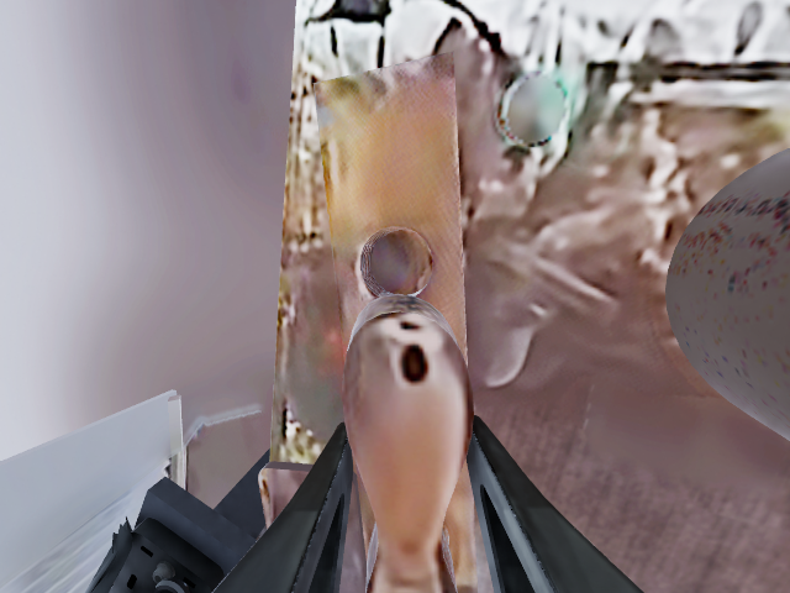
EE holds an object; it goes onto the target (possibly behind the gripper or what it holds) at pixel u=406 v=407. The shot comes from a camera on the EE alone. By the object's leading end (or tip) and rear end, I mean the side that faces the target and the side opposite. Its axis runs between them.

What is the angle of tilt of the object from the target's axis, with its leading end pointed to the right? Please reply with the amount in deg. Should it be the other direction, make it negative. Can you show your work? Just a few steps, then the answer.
Leading end at x=403, y=450
10 mm back along its center line: x=403, y=470
If it were straight, that would be at x=398, y=470
The difference has a component of 4.7 px to the right
At about 2.92 px/mm, that's 4.7 / 2.92 = 1.6 mm
Its rear end leans asin(1.6 / 10) = 9° that way, so its leading end points to the left
Final answer: -9

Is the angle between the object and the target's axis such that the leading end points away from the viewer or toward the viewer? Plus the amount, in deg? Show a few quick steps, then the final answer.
Leading end at x=403, y=450
10 mm back along its center line: x=403, y=470
If it were straight, that would be at x=398, y=470
The difference has a component of 1.2 px toward the viewer
At about 2.47 px/mm, that's 1.2 / 2.47 = 0.5 mm
Its rear end leans asin(0.5 / 10) = 3° that way, so its leading end points away from the viewer
Final answer: Away, 3°

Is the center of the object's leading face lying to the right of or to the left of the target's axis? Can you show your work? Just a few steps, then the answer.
Leading end at x=403, y=450, target at x=406, y=407
Gap along the axis ≈ 29.4 mm
Pushed straight on, it lands at x=412, y=408
Its miss has a component of 6.0 px to the right
Scale that way ≈ 2.07 px/mm
Offset = 6.0 / 2.07 = 2.9 mm
Final answer: Right

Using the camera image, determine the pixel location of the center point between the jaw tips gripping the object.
x=408, y=430

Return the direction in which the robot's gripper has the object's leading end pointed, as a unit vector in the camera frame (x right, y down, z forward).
[0.03, -0.15, 0.99]

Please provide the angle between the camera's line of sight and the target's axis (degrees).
32°

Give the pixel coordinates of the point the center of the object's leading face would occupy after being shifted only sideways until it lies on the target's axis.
x=395, y=449
